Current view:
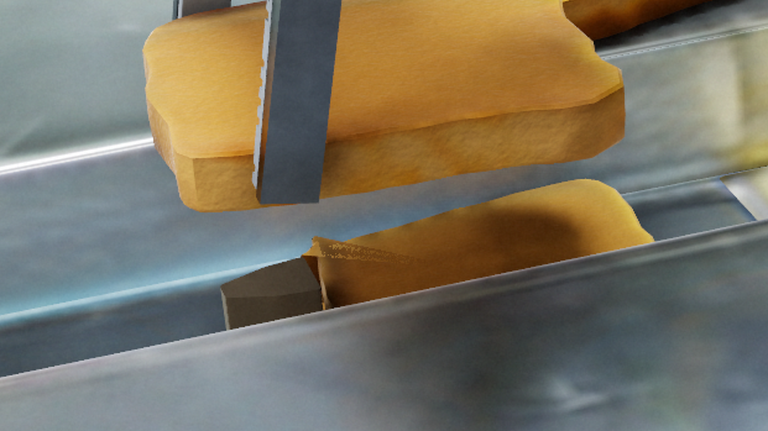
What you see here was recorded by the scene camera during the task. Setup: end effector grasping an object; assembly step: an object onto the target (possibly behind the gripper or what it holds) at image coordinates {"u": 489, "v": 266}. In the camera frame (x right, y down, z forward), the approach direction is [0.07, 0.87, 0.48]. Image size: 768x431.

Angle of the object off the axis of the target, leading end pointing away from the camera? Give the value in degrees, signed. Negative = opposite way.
0
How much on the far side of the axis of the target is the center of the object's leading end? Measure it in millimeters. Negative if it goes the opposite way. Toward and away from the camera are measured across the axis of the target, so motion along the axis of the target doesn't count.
-2.1
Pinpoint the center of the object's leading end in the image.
(372, 110)
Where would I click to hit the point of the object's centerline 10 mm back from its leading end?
(368, 67)
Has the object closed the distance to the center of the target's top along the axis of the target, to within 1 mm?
no
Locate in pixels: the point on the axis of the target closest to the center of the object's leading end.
(475, 96)
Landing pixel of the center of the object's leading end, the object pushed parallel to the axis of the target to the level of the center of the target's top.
(389, 279)
